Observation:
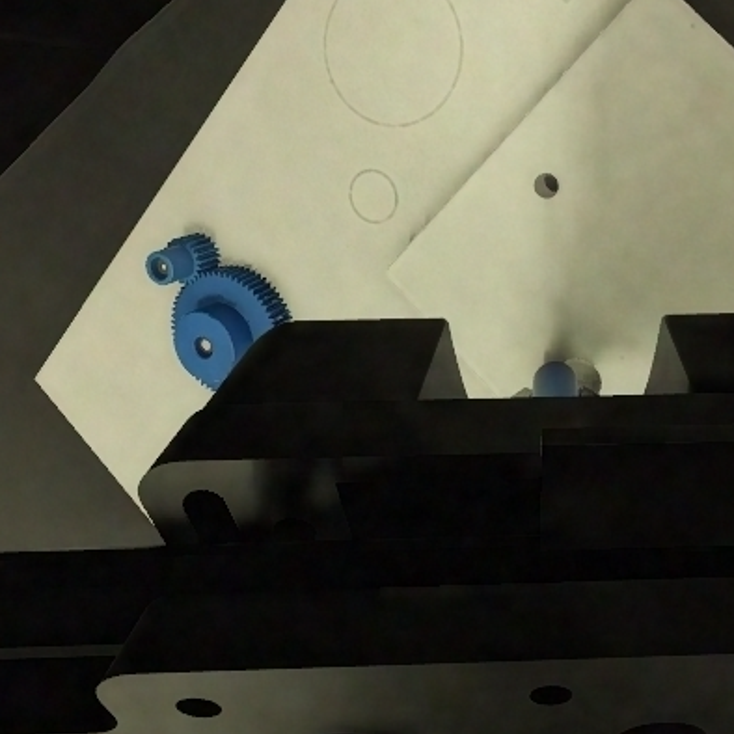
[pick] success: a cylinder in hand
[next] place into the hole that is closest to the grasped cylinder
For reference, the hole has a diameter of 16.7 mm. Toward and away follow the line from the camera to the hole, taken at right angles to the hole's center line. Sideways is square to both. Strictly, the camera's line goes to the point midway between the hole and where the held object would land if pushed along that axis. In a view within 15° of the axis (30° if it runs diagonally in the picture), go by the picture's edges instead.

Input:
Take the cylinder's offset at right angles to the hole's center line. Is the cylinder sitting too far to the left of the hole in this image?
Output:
Yes

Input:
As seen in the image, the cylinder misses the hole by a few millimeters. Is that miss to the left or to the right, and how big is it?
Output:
To the left, 8 mm

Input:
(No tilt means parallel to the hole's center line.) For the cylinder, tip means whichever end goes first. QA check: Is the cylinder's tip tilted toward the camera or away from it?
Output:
The tip is tilted 13° away from the camera.

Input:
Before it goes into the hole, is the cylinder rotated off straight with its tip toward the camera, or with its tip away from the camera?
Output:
It's rotated with its tip away from the camera.

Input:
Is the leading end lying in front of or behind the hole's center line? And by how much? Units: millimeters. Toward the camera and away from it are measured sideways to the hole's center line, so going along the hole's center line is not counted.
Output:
3 mm behind

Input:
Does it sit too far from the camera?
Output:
Yes.

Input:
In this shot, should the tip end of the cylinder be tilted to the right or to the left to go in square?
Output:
It should be tilted to the right.

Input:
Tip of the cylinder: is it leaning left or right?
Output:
Left.
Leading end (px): (555,382)
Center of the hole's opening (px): (578,380)
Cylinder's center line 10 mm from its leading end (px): (555,395)
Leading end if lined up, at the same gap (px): (576,385)
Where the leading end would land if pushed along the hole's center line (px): (557,377)
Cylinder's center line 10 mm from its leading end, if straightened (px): (547,398)
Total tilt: 17°
